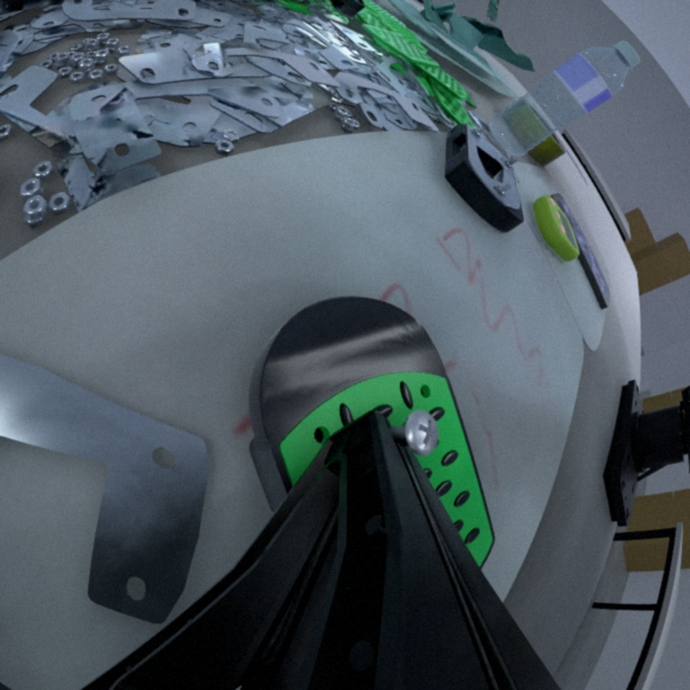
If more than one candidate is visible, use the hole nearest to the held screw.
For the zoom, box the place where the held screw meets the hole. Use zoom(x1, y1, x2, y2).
zoom(270, 370, 410, 510)
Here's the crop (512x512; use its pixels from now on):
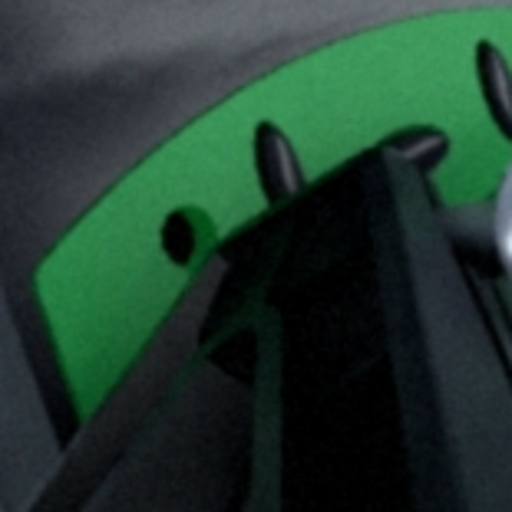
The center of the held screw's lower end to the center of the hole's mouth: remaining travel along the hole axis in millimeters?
2 mm
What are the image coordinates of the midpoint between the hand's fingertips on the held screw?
(352, 250)
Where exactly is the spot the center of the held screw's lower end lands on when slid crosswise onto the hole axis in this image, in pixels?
(205, 235)
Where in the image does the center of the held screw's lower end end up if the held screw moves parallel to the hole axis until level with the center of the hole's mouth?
(197, 275)
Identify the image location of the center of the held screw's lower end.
(212, 274)
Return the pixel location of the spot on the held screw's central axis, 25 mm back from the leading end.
(488, 239)
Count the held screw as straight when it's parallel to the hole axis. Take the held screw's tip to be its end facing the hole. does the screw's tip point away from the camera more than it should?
no
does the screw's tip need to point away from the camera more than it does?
yes
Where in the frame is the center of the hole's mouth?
(189, 237)
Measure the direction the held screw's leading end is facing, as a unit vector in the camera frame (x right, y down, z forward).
[-0.57, 0.30, 0.76]
